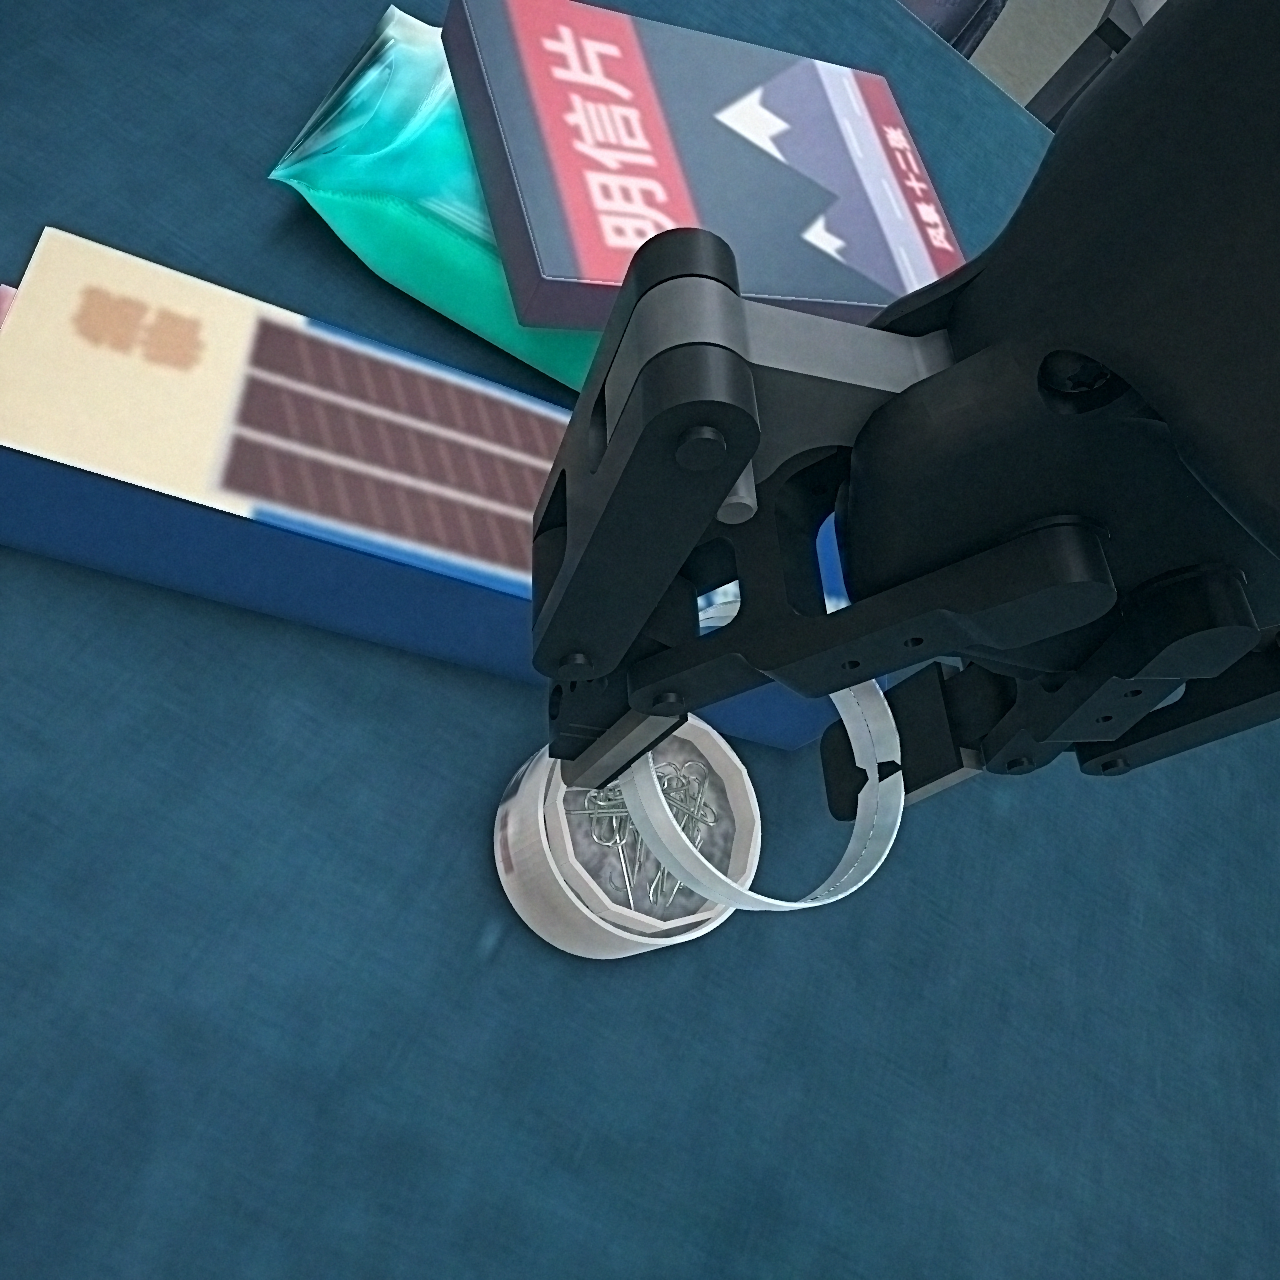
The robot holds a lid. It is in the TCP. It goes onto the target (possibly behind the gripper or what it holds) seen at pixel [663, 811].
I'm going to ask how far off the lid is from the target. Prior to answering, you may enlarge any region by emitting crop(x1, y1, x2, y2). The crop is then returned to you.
crop(420, 540, 920, 1040)
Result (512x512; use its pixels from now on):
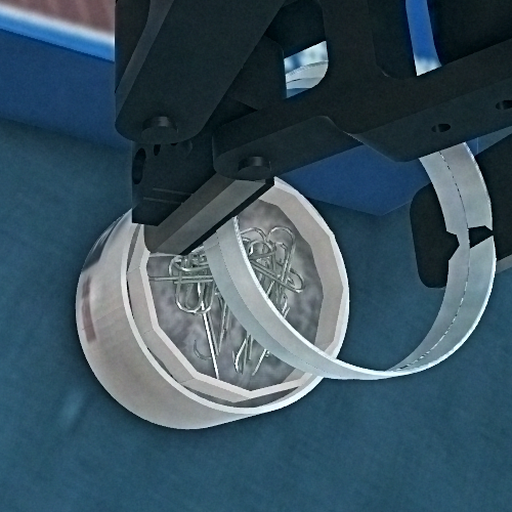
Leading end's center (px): (331, 226)
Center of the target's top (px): (249, 278)
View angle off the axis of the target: 29 degrees
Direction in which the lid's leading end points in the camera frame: [-0.47, 0.33, 0.82]
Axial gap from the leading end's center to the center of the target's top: 34.1 mm
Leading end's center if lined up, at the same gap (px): (326, 239)
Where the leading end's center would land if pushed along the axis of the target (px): (254, 267)
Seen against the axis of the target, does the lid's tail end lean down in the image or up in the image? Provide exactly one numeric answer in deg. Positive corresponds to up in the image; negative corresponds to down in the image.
-3
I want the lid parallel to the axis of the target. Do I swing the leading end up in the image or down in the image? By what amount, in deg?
Down, 3 degrees
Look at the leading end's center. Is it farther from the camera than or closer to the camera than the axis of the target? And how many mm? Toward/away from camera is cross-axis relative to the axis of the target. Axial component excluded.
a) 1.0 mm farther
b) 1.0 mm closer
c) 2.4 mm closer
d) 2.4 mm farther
d
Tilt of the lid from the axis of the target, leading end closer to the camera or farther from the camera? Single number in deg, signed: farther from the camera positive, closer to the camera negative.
-2
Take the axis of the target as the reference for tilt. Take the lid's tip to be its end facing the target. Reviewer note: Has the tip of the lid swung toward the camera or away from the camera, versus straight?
The tip has swung 2° toward the camera.
